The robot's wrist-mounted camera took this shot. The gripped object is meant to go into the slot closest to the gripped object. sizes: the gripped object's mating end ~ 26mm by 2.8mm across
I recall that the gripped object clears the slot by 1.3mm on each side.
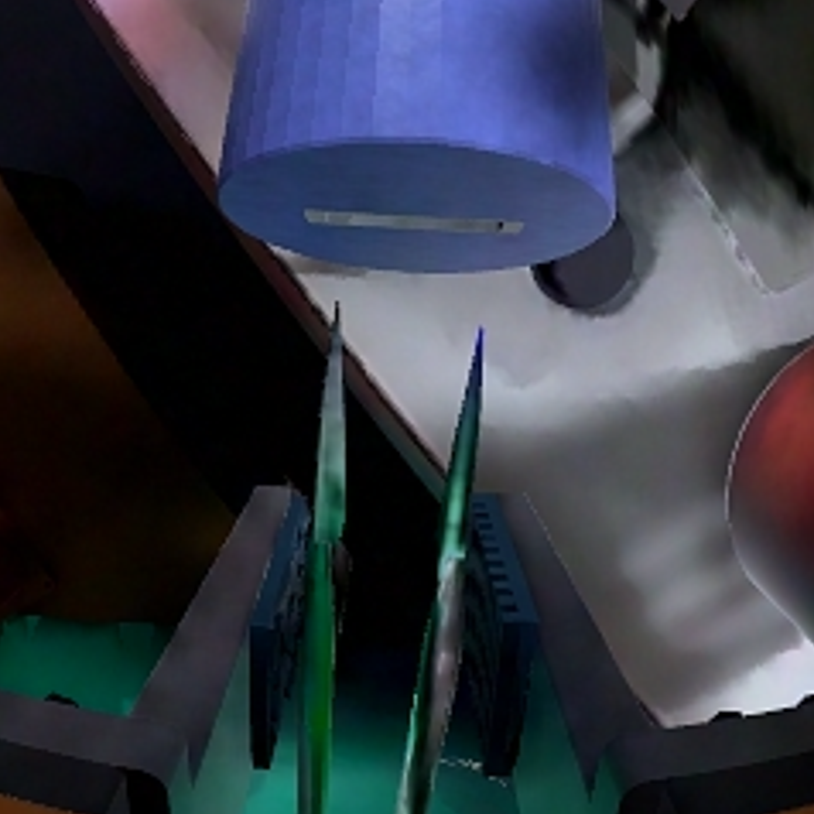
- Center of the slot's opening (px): (414, 222)
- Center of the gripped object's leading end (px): (411, 309)
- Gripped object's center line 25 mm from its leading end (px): (398, 460)
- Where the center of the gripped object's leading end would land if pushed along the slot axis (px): (415, 237)
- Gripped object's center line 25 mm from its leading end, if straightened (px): (401, 461)
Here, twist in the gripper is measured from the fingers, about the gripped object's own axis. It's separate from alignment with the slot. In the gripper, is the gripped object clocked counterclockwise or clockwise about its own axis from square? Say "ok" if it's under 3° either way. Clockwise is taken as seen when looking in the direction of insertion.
Clockwise
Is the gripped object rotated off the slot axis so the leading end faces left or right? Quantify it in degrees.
1° right
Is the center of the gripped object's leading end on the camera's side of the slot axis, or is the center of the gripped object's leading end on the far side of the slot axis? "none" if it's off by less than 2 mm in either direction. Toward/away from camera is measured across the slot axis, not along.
Far side
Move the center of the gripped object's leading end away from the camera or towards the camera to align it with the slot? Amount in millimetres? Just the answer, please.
7.8 mm towards
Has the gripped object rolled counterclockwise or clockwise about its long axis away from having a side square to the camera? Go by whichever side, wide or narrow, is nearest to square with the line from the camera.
Clockwise
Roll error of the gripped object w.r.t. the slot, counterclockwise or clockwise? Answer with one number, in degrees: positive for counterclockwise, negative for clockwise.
-12
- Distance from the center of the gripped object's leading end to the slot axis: 7.8 mm
